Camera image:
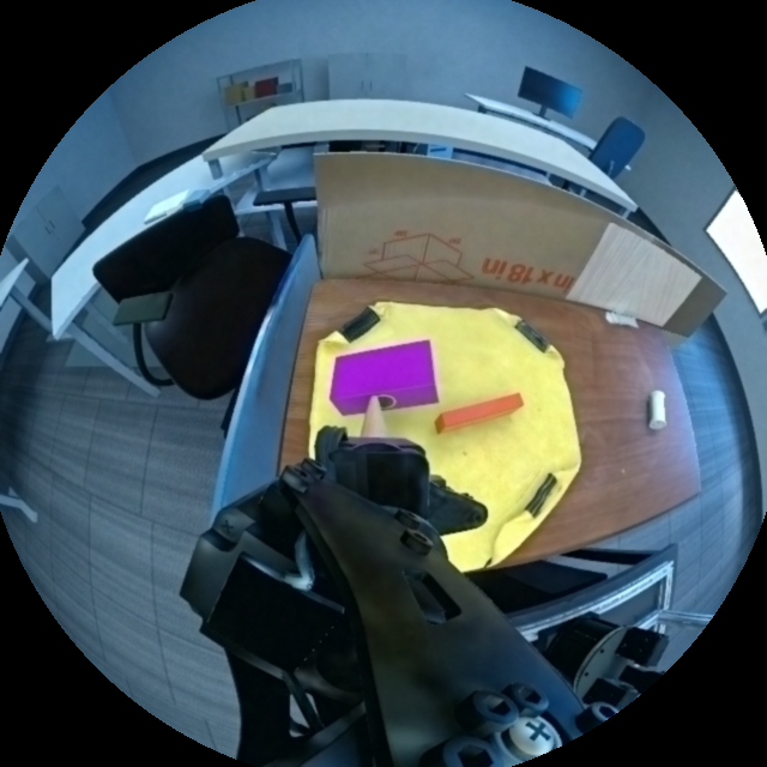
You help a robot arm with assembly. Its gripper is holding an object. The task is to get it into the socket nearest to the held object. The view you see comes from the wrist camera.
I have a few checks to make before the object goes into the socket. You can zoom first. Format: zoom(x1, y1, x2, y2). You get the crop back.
zoom(320, 340, 440, 460)
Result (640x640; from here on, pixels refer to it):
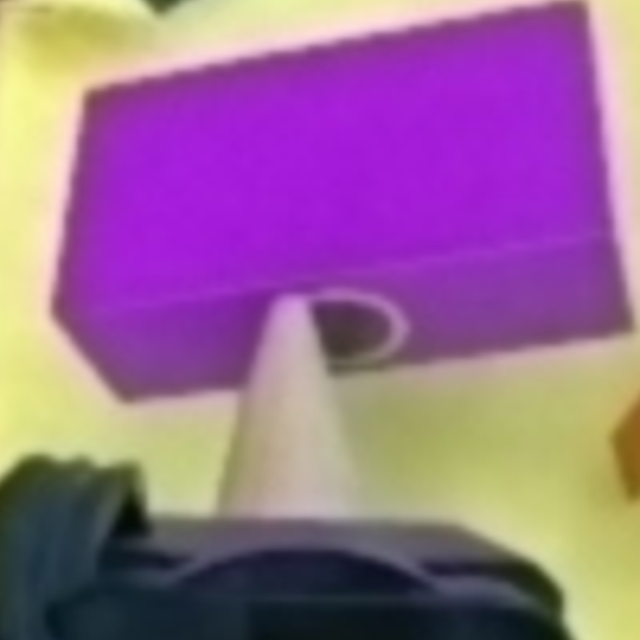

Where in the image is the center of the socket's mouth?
(339, 329)

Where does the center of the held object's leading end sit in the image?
(290, 296)

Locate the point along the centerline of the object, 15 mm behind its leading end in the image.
(286, 404)

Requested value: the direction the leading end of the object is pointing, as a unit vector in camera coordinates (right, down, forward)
[0.02, -0.89, 0.46]

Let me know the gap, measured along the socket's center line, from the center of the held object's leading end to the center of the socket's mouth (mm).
0.2

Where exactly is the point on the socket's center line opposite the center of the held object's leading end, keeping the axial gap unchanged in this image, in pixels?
(339, 330)

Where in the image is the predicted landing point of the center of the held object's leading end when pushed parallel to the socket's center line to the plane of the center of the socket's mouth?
(290, 295)

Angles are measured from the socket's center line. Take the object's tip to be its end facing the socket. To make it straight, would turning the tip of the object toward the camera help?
No

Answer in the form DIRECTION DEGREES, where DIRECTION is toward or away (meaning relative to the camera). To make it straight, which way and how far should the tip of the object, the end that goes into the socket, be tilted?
away 9

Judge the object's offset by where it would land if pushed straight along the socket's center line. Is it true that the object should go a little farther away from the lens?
Yes

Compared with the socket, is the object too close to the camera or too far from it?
Too close

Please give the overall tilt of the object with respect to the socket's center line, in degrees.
9
